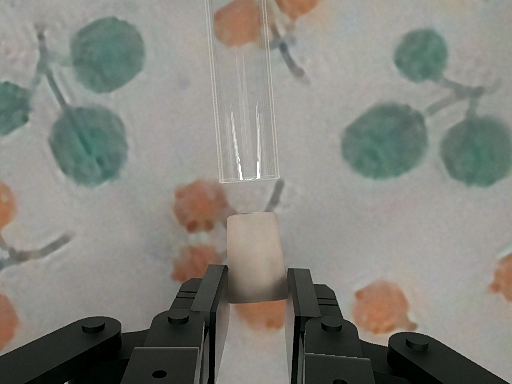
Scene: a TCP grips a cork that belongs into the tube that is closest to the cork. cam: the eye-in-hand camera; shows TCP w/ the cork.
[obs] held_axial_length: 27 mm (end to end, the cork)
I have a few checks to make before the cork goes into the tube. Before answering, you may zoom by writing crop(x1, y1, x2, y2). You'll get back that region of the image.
crop(170, 160, 360, 350)
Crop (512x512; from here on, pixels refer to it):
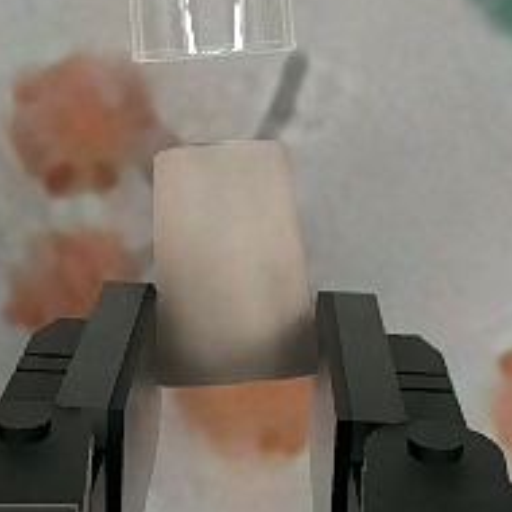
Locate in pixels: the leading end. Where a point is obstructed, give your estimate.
(220,148)
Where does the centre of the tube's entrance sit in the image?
(215,56)
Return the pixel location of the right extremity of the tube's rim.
(286,50)
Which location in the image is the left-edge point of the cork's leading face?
(153,154)
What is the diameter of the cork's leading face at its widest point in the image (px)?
135
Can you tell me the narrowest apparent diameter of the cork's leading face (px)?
16
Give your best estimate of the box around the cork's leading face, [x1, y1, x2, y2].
[153, 139, 288, 158]
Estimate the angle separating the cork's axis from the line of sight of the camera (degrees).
83
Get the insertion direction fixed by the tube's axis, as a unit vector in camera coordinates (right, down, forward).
[-0.08, -1.00, -0.03]
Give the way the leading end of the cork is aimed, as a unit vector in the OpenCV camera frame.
[-0.08, -0.98, 0.16]
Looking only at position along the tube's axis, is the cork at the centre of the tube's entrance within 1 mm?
no
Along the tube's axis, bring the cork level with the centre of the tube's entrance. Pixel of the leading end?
(213,56)
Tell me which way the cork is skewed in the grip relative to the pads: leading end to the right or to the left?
left
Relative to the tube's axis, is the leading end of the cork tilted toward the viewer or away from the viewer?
away
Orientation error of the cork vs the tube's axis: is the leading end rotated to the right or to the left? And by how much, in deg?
0 degrees
